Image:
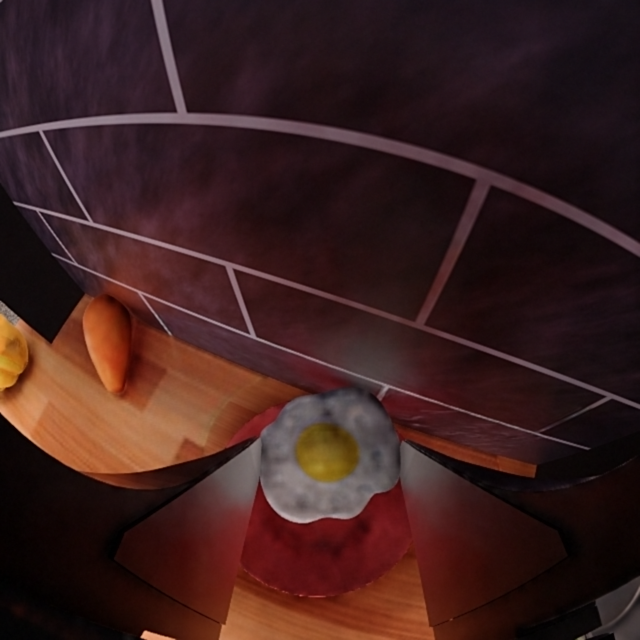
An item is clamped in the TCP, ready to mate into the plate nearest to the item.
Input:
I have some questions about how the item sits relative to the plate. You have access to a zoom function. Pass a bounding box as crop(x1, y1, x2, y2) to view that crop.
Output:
crop(160, 270, 530, 640)
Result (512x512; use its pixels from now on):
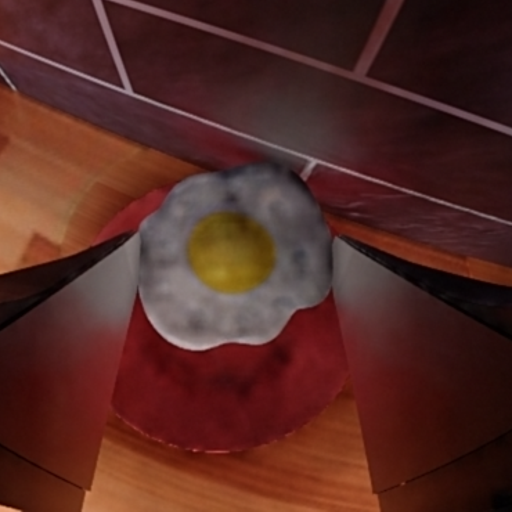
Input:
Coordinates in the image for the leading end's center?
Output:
(232, 255)
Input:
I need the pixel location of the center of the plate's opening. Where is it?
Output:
(221, 316)
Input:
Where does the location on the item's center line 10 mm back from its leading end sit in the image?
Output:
(233, 251)
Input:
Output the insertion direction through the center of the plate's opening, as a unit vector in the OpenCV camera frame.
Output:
[0.00, 0.50, 0.86]
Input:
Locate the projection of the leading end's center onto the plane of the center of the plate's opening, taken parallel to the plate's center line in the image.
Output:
(231, 262)
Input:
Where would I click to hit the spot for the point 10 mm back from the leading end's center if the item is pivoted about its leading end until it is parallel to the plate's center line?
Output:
(233, 250)
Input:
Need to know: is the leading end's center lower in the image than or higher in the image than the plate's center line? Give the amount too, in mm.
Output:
18.1 mm higher
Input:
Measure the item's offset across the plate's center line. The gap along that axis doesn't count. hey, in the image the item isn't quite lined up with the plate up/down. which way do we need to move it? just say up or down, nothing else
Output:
down
